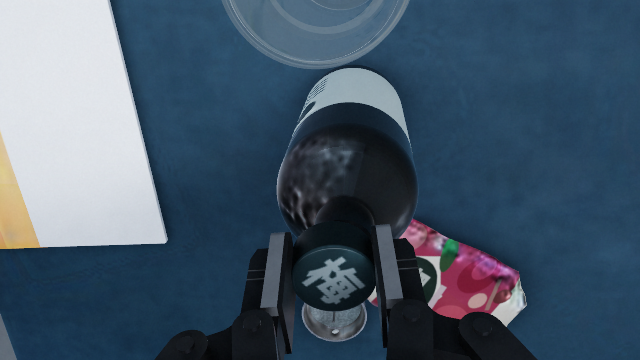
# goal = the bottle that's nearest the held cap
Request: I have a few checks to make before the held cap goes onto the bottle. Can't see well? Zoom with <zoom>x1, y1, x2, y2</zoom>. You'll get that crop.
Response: <zoom>280, 170, 410, 300</zoom>
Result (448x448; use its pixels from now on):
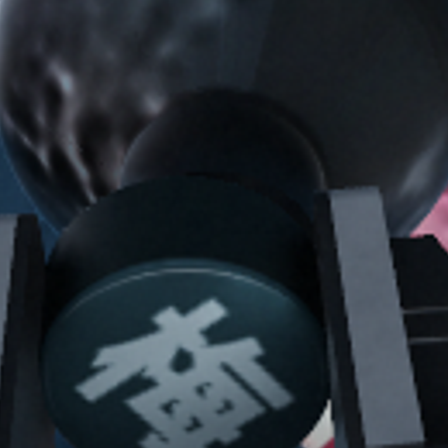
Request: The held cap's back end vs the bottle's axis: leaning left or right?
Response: Right
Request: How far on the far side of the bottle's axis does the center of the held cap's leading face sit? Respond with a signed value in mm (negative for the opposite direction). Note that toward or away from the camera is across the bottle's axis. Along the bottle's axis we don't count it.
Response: 0.6
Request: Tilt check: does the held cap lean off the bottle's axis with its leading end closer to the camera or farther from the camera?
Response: Closer
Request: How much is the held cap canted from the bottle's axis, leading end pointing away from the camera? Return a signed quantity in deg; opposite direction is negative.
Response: -6
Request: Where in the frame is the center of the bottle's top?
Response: (215, 269)
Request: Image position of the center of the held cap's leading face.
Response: (183, 289)
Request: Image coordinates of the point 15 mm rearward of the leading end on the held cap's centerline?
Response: (185, 383)
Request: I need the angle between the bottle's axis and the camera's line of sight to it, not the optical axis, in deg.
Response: 31 degrees
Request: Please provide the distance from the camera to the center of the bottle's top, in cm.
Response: 19.9 cm
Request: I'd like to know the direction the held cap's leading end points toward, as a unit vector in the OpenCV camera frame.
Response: [0.01, -0.50, 0.86]
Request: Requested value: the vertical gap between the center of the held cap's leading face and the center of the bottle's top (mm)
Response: 4.0 mm
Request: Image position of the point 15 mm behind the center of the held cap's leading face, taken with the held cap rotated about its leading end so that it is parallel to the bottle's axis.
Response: (174, 369)
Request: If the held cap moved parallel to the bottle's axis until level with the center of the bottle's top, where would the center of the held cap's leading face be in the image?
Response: (185, 270)
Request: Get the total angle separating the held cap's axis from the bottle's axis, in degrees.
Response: 8 degrees
